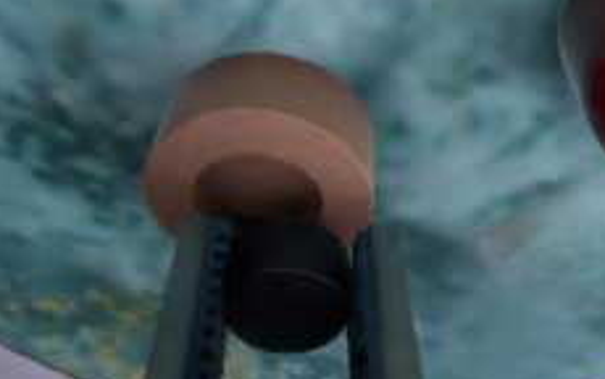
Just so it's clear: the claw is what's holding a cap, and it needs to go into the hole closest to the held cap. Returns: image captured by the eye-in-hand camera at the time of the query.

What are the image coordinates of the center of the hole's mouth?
[257, 202]
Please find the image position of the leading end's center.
[288, 264]
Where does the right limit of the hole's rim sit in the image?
[322, 213]
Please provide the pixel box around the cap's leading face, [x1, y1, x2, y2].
[227, 217, 349, 306]
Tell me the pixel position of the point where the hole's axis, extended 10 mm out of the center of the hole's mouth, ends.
[250, 237]
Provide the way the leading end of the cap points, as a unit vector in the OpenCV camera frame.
[-0.03, -0.57, 0.82]
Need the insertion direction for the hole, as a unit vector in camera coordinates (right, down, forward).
[0.06, -0.67, 0.74]
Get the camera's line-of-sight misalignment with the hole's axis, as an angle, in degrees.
47 deg
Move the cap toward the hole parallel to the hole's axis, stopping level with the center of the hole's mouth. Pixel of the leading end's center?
[294, 222]
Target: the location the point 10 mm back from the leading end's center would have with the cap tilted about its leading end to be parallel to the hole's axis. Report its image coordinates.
[283, 304]
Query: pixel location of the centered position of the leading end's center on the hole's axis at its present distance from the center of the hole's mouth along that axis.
[249, 244]
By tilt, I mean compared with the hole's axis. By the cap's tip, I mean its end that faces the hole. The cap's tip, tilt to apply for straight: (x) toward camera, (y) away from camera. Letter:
x
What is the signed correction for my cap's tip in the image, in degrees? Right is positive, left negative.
4°
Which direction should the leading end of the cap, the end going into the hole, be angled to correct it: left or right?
right
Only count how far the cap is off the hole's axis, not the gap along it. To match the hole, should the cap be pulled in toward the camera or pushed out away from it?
Pulled in
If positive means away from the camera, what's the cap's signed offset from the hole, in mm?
+4.5 mm
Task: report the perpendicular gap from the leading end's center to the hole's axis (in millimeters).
9.9 mm
